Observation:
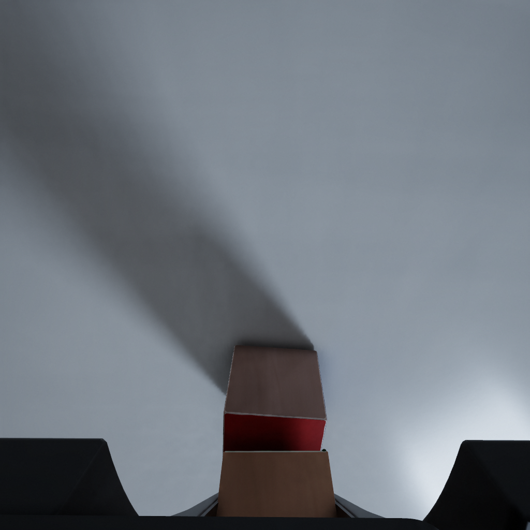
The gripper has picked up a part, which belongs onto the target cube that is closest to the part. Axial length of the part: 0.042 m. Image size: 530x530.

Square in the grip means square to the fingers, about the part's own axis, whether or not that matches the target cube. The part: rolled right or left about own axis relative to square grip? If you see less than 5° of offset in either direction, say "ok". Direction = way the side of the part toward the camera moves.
ok
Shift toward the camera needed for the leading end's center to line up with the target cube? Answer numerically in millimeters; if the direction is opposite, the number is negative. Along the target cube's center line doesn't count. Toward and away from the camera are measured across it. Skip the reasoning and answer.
6
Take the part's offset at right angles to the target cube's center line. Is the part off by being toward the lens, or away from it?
Away from the lens, 6 mm.
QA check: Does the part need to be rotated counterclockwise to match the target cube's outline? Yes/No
No
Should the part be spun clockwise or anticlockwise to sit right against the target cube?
clockwise
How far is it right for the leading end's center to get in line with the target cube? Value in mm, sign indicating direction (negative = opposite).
-2
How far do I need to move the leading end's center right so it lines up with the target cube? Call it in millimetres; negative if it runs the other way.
-2
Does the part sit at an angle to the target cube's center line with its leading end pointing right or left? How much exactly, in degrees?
1° left
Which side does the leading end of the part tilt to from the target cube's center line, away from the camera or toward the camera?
Toward
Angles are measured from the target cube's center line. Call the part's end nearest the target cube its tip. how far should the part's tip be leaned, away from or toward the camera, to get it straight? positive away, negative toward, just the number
+4°
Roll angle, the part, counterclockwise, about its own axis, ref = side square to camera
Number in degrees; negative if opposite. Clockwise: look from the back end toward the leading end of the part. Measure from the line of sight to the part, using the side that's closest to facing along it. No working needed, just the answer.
0
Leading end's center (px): x=275, y=478
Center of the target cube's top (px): x=271, y=451
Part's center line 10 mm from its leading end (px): x=276, y=505
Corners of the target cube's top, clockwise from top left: x=222, y=412, x=327, y=419, x=315, y=485, x=221, y=479
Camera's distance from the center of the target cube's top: 16.8 cm
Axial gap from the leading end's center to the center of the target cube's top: 8 mm
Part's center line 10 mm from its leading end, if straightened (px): x=275, y=504
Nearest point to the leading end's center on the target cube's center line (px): x=271, y=468
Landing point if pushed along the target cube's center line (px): x=275, y=460
